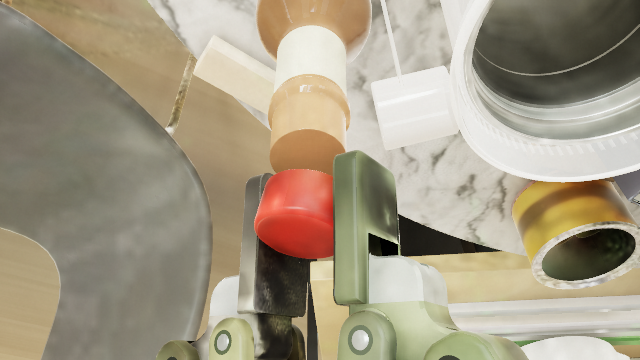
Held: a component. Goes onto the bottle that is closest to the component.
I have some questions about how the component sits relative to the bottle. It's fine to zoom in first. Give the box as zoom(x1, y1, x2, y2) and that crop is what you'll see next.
zoom(220, 90, 400, 270)
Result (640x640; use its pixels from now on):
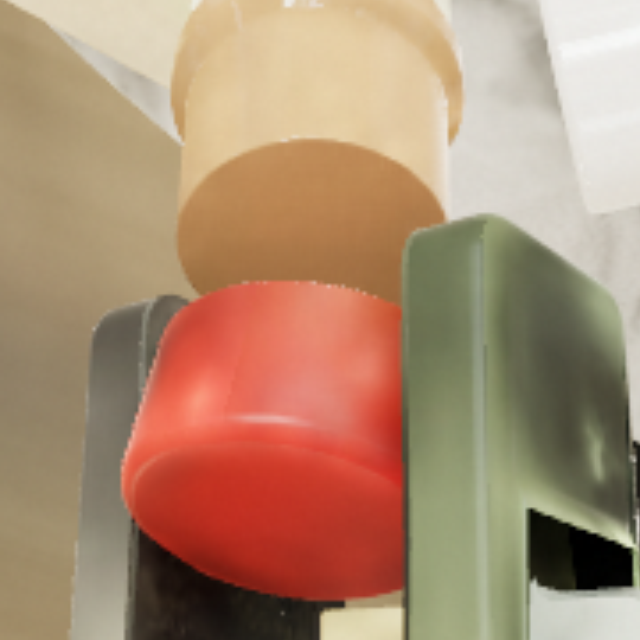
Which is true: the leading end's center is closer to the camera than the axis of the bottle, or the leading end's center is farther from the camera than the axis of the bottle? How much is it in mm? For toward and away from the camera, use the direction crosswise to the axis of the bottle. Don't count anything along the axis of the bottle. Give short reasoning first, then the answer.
Leading end at (319, 381), bottle at (313, 247)
Gap along the axis ≈ 14.9 mm
Pushed straight on, it lands at (320, 247)
Its miss has a component of 0.3 px closer to the camera
Scale that way ≈ 9.1 px/mm
Offset = 0.3 / 9.1 = 0.0 mm
Answer: 0.0 mm
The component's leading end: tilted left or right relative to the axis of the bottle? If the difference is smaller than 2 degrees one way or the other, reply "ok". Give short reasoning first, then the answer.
Leading end at (319, 381)
10 mm back along its center line: (299, 497)
If it were straight, that would be at (318, 484)
The difference has a component of 19.3 px left
At about 14.07 px/mm, that's 19.3 / 14.07 = 1.4 mm
Its back end leans asin(1.4 / 10) = 8° that way, so its leading end points right
Answer: Right
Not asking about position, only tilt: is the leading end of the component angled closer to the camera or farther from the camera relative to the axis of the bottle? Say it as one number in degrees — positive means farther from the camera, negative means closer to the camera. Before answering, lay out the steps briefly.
If it were straight, the component would be seen about 47° from end-on
It's seen about 57° from end-on
Its back end leans 57 - 47 = 10° farther from the camera, so its leading end points closer to the camera
Answer: -10
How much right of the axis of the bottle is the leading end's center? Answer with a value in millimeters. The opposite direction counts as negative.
0.5
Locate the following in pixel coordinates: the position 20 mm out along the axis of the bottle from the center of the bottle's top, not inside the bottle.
(311, 432)
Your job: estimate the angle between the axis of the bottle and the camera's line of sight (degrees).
42 degrees
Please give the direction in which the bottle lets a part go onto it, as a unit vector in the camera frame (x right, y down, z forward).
[-0.01, -0.70, 0.71]
